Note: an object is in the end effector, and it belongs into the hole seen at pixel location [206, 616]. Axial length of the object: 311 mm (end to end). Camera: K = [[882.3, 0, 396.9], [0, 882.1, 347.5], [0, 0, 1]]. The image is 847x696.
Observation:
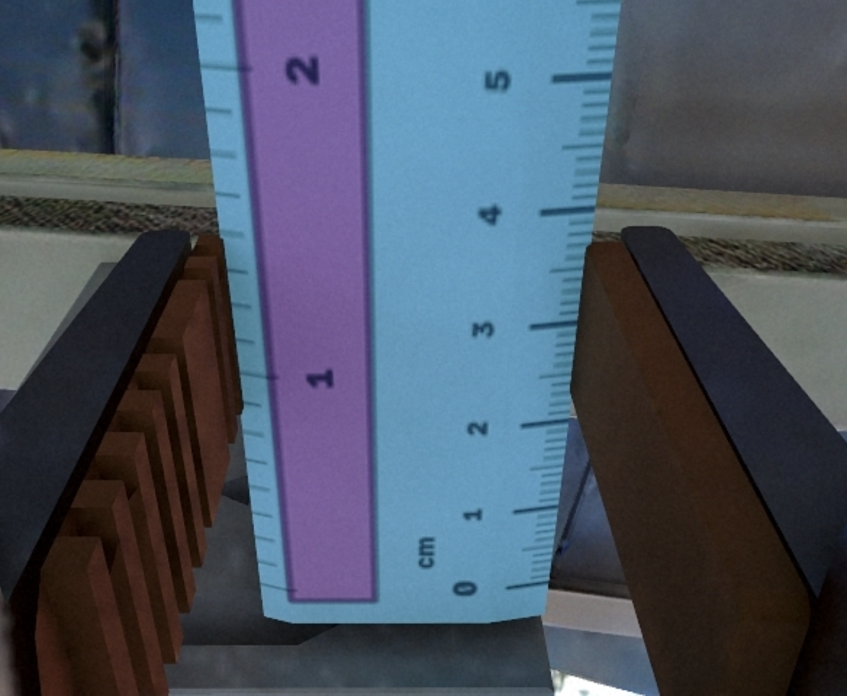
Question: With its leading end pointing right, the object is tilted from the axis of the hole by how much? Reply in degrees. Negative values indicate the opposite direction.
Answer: 0

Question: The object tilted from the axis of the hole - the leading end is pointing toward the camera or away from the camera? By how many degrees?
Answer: 0 degrees

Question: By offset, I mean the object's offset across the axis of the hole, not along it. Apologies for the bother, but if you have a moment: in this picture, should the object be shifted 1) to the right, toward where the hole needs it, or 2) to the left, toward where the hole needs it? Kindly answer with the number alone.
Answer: 2

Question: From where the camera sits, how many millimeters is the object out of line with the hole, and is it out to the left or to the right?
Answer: 20.7 mm, to the right

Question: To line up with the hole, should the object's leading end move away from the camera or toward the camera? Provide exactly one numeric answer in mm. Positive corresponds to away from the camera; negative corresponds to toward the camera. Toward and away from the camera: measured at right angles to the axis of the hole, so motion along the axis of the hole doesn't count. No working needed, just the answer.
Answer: 6.4

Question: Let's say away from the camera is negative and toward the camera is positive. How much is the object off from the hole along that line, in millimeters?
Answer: +6.4 mm
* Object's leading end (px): (404, 616)
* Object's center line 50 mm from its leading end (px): (406, 145)
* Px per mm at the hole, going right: 9.5
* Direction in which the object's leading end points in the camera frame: [0.00, 0.85, 0.52]
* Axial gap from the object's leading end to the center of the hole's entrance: 3.4 mm
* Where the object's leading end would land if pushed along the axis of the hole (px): (404, 638)
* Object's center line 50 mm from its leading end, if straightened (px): (404, 144)
